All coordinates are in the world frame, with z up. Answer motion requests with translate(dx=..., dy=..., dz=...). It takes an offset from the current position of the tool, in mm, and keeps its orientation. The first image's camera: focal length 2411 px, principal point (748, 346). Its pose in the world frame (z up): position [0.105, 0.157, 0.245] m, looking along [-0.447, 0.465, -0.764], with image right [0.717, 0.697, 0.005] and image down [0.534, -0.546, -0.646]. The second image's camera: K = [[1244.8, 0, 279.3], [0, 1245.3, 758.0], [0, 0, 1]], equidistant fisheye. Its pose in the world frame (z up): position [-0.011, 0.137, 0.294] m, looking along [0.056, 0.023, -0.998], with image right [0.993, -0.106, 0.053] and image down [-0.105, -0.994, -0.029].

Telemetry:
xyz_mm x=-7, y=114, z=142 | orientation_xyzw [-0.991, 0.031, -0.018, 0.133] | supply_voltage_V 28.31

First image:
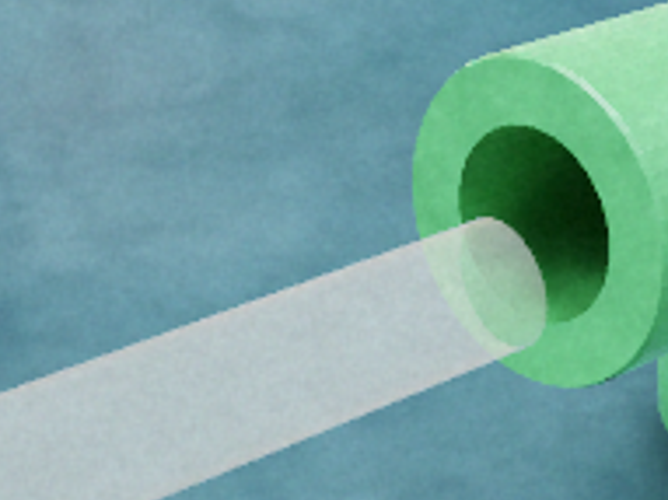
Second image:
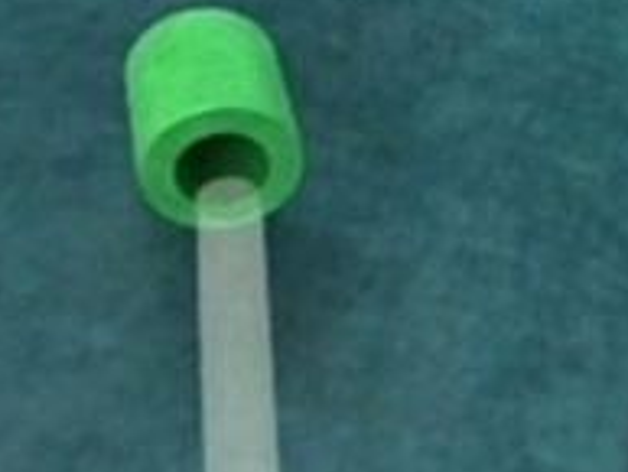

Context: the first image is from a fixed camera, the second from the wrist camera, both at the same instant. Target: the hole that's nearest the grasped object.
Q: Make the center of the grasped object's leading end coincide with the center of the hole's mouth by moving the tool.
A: translate(dx=-1, dy=4, dz=3)
